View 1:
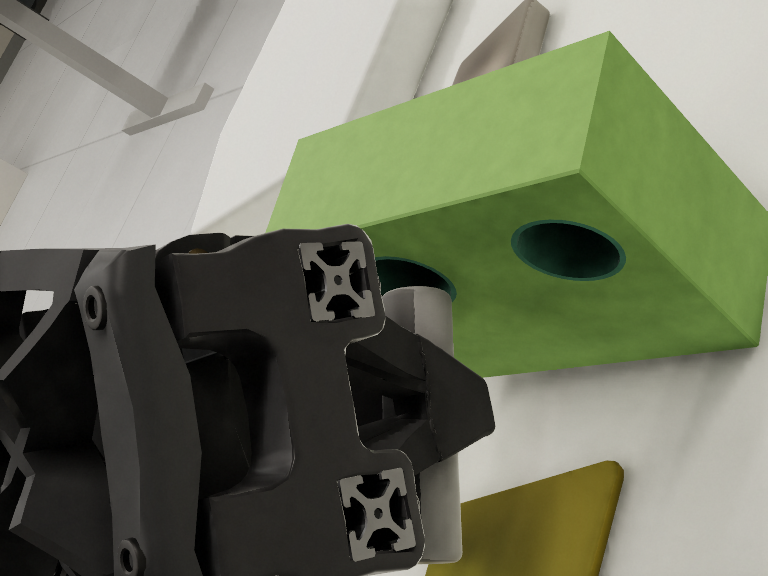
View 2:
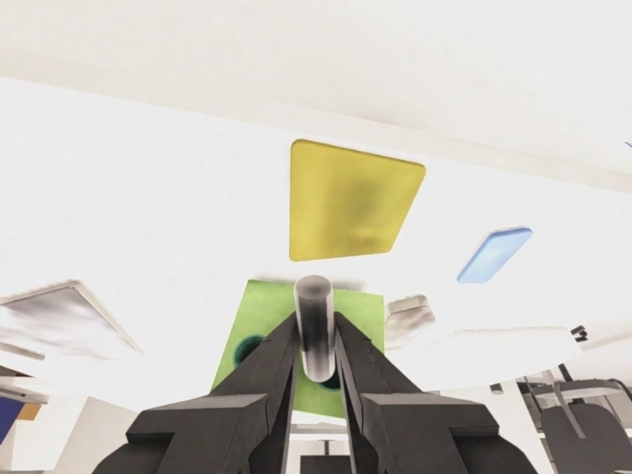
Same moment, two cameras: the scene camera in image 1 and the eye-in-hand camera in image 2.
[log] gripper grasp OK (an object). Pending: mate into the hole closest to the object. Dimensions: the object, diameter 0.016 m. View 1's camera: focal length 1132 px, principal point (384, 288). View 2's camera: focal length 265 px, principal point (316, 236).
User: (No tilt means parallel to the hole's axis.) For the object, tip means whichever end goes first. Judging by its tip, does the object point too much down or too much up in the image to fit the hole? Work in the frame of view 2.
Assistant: down
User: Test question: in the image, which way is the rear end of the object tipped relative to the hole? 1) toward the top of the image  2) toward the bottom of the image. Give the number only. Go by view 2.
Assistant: 1
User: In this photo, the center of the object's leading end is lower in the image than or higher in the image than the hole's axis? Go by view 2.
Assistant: Lower
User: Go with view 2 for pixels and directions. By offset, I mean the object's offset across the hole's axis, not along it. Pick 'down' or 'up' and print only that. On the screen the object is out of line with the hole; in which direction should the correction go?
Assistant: up
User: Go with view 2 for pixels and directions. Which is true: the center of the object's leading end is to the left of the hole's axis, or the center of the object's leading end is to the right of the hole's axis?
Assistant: Left
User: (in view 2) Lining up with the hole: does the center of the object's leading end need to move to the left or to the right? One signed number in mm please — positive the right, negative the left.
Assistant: 7.7
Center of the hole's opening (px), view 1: (406, 283)
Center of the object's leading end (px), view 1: (415, 293)
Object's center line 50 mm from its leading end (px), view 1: (422, 520)
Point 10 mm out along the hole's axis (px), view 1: (395, 321)
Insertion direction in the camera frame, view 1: [0.25, -0.86, 0.44]
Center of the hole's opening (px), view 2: (333, 367)
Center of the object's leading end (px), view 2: (319, 368)
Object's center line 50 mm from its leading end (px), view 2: (314, 300)
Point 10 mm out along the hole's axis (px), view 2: (334, 362)
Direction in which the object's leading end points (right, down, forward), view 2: [0.05, 0.85, 0.53]
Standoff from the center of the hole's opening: 5.6 mm
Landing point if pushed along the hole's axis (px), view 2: (319, 370)
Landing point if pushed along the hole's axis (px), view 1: (421, 272)
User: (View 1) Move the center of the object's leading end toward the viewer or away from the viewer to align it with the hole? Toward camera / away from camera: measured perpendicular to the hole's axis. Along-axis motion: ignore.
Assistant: Away
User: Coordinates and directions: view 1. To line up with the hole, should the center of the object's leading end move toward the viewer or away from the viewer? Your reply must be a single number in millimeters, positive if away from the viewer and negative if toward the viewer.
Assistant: 7.5
